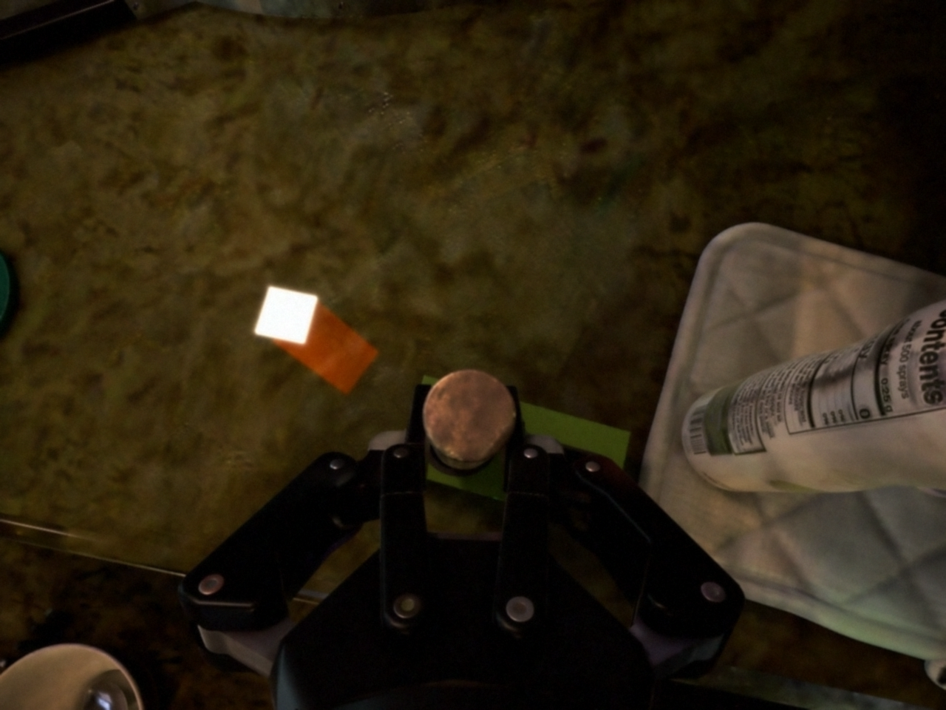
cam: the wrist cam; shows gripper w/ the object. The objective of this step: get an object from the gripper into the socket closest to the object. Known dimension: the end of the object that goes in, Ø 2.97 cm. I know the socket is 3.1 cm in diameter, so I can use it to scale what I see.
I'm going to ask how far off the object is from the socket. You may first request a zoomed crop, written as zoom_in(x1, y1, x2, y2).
zoom_in(370, 360, 530, 520)
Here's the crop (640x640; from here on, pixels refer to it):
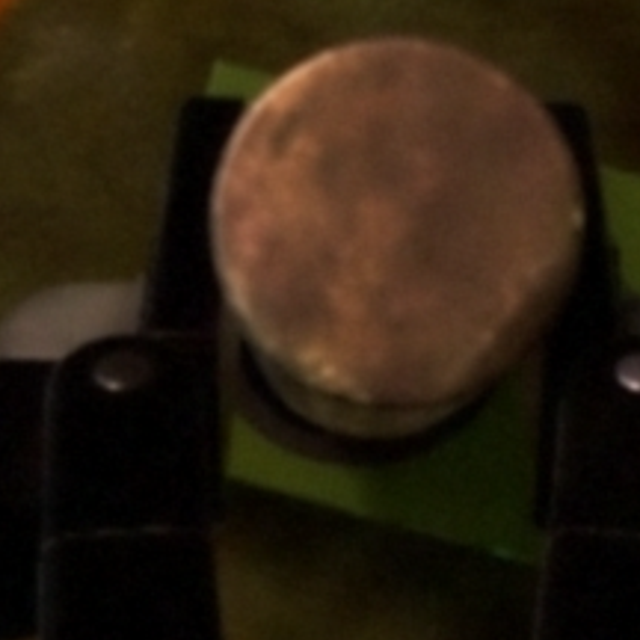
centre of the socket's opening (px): [358, 302]
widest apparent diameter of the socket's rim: 274 px
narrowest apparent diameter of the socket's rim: 270 px
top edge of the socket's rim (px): [359, 167]
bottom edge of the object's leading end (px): [376, 438]
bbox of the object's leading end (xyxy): [244, 173, 508, 437]
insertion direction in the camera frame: [-0.02, 0.22, 0.98]
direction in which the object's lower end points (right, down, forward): [-0.03, 0.23, 0.97]
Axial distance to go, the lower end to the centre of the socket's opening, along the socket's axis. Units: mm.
Hard to tell when looking along the axis: probably 0 to 7 mm. A side view would help.
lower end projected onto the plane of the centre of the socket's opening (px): [376, 305]
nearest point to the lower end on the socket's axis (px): [358, 300]
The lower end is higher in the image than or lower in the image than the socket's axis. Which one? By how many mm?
lower, 0.4 mm
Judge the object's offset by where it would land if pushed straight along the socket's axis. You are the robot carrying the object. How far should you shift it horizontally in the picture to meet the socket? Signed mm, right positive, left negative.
-2.0 mm
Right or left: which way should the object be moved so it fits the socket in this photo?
left
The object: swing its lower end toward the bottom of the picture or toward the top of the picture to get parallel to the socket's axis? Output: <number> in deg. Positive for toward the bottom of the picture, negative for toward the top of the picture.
-0.5
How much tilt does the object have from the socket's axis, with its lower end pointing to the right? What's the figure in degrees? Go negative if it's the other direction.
-0.9
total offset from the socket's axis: 2.1 mm
